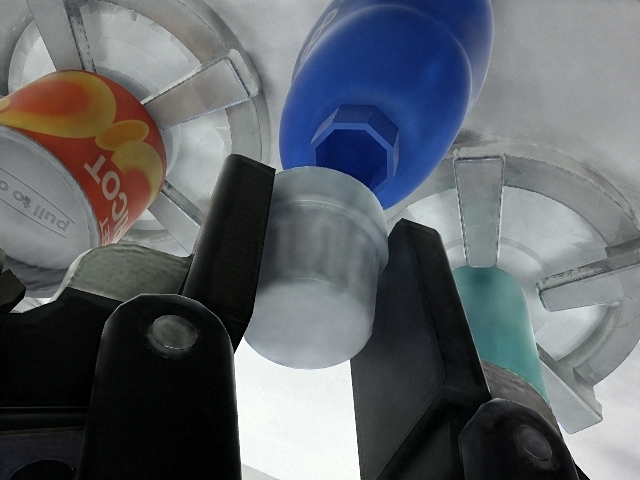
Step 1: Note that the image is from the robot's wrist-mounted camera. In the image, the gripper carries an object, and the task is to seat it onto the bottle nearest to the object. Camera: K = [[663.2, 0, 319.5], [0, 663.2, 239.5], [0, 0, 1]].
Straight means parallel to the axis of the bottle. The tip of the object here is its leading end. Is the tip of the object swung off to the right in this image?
No.
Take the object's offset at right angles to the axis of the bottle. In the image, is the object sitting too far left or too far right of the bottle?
Left
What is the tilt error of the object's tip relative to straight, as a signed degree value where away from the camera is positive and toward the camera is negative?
-3°
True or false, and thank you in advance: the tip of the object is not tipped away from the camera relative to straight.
True
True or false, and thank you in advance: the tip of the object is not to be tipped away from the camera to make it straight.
False
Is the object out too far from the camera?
No
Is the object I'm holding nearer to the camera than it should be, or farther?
It's nearer than it should be.
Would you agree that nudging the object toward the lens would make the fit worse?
Yes
